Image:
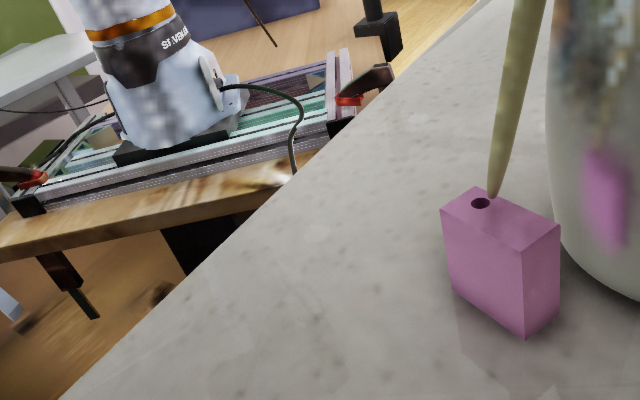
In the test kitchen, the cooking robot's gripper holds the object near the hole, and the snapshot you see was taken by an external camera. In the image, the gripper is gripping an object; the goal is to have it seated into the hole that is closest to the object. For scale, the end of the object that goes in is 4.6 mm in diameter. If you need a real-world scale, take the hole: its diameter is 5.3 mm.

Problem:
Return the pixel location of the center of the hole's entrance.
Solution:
(480, 203)
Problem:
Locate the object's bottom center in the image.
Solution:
(491, 197)
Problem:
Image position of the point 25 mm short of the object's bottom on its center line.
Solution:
(504, 131)
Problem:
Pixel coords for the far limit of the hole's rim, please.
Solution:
(480, 197)
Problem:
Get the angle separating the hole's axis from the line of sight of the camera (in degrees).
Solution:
53.1
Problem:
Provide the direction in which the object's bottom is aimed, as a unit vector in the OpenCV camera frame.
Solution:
[0.14, 0.64, 0.75]
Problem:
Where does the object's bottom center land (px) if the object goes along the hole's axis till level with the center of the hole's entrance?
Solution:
(491, 202)
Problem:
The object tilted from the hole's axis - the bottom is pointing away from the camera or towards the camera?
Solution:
away
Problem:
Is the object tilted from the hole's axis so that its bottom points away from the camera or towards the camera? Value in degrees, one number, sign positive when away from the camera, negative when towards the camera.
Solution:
13.6
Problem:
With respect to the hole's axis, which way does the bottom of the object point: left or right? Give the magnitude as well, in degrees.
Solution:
9.6 deg left
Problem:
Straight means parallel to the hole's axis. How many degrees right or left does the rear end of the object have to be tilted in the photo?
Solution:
9.6° left.
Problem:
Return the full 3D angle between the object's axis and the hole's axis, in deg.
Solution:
16.6
